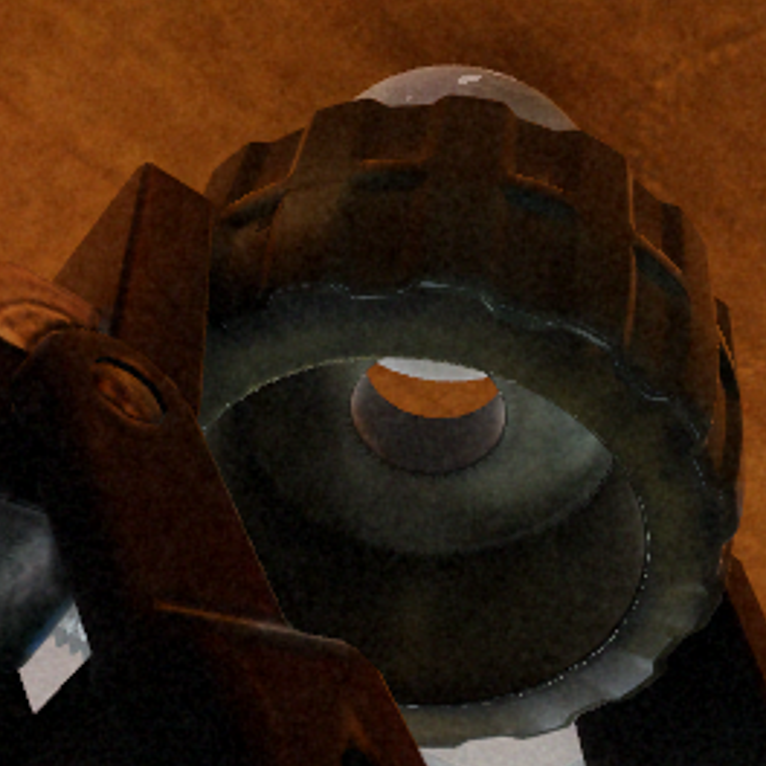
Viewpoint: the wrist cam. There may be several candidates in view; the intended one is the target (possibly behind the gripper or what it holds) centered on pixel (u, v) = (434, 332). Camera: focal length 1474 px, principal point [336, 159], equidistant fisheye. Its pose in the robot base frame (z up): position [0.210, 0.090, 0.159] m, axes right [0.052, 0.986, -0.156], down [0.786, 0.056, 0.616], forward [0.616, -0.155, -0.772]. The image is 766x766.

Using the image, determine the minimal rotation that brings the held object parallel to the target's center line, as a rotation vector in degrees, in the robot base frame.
[1, 10, 0]
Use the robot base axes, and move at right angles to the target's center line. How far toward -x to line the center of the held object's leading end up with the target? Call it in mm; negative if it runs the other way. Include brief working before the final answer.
Move to the right ≈ -0.6 mm, along [0.11, 0.99, 0.00]
Move away from the viewer ≈ 2.8 mm, along [0.99, -0.11, 0.00]
x: -0.6 × 0.11 + 2.8 × 0.99 = 2.7 mm
=> -2.7
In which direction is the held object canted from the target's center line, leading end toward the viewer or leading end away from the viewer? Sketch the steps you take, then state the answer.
Leading end at [436, 355]
20 mm back along its center line: [417, 480]
If it were straight, that would be at [413, 506]
The difference has a component of 23.5 px toward the viewer
At about 6.64 px/mm, that's 23.5 / 6.64 = 3.5 mm
Its back end leans asin(3.5 / 20) = 10° that way, so its leading end points away from the viewer
=> away
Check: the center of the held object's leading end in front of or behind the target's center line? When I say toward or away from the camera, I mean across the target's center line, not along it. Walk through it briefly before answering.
Leading end at [436, 355], target at [434, 332]
Gap along the axis ≈ 5.9 mm
Pushed straight on, it lands at [442, 315]
Its miss has a component of 18.4 px toward the viewer
Scale that way ≈ 6.63 px/mm
Offset = 18.4 / 6.63 = 2.8 mm
=> in front
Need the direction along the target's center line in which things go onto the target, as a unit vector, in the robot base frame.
[0.00, 0.00, -1.00]
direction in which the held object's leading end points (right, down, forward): [0.14, -0.47, 0.87]
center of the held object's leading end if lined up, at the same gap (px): [427, 372]
